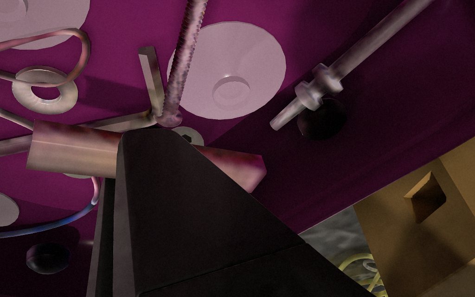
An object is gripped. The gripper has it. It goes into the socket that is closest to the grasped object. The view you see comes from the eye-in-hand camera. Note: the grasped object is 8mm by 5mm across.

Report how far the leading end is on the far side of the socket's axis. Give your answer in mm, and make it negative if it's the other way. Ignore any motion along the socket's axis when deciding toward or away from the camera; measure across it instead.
-2
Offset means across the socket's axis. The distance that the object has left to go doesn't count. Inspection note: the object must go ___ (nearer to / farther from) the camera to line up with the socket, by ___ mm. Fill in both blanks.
Farther from, 2 mm
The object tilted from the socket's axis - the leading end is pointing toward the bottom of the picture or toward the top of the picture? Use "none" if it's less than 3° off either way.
none
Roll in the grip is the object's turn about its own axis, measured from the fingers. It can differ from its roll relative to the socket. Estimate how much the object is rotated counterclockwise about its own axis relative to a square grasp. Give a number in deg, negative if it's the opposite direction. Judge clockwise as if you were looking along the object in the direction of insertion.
1.1
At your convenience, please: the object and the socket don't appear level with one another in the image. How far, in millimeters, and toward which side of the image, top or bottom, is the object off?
Toward the top, 2 mm
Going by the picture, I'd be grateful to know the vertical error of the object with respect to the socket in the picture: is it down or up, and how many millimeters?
Up, 2 mm
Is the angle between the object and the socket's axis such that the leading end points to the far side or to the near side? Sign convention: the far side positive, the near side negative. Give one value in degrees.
9.8
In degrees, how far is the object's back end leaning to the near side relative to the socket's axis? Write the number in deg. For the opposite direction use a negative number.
9.8
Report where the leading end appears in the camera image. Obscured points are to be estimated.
(255, 175)
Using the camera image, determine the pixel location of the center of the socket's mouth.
(424, 198)
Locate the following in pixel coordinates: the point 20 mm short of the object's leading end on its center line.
(172, 164)
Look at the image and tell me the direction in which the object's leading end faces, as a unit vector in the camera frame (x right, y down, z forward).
[0.86, 0.14, 0.49]
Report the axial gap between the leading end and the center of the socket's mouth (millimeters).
51
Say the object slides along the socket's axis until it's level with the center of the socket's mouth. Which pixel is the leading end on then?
(431, 190)
